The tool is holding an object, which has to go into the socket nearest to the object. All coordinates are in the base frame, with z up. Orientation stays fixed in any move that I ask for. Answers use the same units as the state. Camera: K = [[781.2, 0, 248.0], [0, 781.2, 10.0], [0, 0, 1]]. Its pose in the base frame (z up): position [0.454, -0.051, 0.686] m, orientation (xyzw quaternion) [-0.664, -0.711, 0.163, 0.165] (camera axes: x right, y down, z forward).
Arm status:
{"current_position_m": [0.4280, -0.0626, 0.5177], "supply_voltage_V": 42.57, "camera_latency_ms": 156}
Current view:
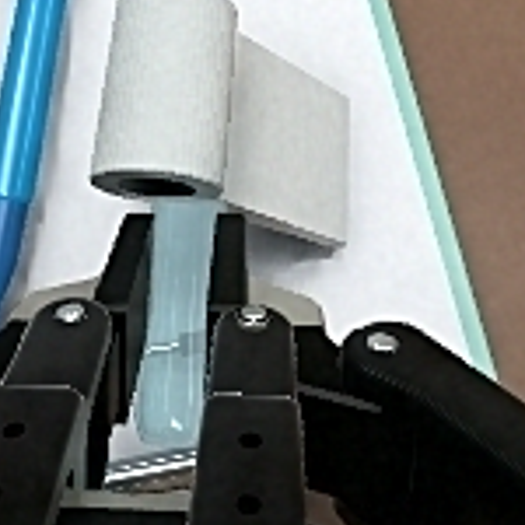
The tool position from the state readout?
[0.4280, -0.0626, 0.5177]
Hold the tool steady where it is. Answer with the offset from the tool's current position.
[0.0000, 0.0000, 0.0000]
